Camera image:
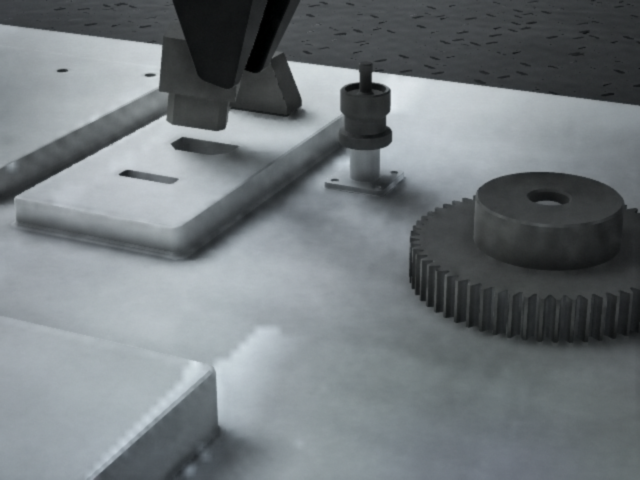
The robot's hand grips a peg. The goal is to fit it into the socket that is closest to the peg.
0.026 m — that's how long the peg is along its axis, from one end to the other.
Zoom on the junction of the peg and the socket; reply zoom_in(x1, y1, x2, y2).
zoom_in(140, 40, 290, 190)
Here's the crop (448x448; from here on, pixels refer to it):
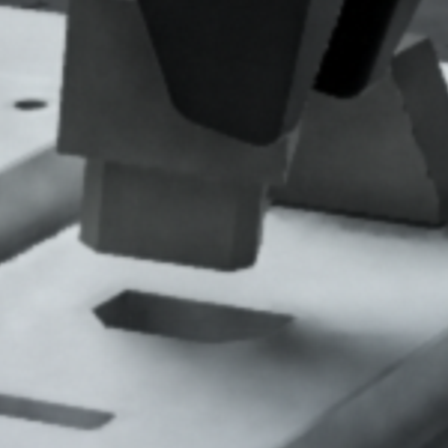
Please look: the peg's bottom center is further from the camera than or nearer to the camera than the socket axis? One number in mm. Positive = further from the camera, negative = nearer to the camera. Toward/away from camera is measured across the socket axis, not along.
1
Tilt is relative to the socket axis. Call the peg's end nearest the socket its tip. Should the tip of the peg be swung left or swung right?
It should be swung right.
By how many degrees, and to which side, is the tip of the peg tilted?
7° to the left
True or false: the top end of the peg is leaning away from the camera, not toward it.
False
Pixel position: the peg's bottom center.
[169, 245]
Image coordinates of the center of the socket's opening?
[185, 318]
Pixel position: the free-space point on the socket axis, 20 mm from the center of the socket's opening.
[176, 112]
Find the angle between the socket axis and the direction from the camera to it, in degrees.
71°
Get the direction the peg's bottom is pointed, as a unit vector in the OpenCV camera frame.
[-0.13, 0.87, 0.47]
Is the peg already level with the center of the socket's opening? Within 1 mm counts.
No
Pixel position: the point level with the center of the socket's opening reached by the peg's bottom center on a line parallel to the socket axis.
[172, 314]
